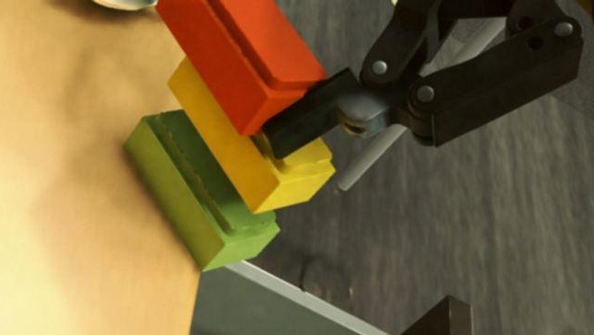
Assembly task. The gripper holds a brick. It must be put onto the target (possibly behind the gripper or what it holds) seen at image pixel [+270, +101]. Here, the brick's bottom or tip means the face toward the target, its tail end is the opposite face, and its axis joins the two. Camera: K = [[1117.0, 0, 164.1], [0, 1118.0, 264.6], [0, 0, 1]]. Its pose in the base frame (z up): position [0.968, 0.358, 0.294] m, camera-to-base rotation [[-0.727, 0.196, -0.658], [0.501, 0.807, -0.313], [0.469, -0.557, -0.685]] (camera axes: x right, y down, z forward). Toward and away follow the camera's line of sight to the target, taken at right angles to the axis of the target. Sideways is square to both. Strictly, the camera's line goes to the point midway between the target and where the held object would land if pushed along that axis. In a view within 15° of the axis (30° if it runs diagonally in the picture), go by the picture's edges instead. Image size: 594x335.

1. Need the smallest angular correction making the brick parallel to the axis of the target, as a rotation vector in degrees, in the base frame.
[-4, 1, 0]
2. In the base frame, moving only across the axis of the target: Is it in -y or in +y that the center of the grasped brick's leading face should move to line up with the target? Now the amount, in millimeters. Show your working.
Move right ≈ 19.2 mm, along [-0.48, 0.88, 0.00]
Move away from the camera ≈ 9.5 mm, along [-0.88, -0.48, 0.00]
y: 19.2 × 0.88 + 9.5 × -0.48 = 12.3 mm
Final answer: +y, 12.3 mm
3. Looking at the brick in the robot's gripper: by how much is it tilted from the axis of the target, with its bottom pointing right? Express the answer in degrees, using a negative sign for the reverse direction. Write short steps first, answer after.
Bottom at (228, 69)
20 mm back along its center line: (255, 27)
If it were straight, that would be at (257, 30)
The difference has a component of 2.8 px left
At about 2.88 px/mm, that's 2.8 / 2.88 = 1.0 mm
Its tail end leans asin(1.0 / 20) = 3° that way, so its bottom points right
Final answer: 3
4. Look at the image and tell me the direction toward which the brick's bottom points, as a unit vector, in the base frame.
[0.01, 0.06, -1.00]
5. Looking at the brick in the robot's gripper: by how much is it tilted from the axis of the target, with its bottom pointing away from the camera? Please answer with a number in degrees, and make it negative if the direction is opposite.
-2
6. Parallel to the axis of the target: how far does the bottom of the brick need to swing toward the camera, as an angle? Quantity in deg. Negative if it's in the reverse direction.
-2
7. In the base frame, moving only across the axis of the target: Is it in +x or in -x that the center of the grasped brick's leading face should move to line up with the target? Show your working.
Move right ≈ 19.2 mm, along [-0.48, 0.88, 0.00]
Move away from the camera ≈ 9.5 mm, along [-0.88, -0.48, 0.00]
x: 19.2 × -0.48 + 9.5 × -0.88 = -17.6 mm
Final answer: -x
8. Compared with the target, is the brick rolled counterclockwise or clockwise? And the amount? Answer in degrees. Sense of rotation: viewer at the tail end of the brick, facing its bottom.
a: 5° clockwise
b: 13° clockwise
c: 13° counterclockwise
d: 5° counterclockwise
a
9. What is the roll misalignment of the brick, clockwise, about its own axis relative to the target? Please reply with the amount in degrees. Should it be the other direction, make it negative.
5
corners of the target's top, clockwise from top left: (203, 44), (252, 39), (336, 158), (288, 168)
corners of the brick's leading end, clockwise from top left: (153, 7), (217, 9), (304, 132), (239, 137)
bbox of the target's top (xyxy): [203, 39, 336, 168]
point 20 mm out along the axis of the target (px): (299, 64)
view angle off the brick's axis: 59°
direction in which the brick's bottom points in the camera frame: [-0.45, 0.61, 0.66]
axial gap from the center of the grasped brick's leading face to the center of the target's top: 5.9 mm
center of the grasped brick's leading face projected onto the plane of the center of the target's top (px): (219, 80)
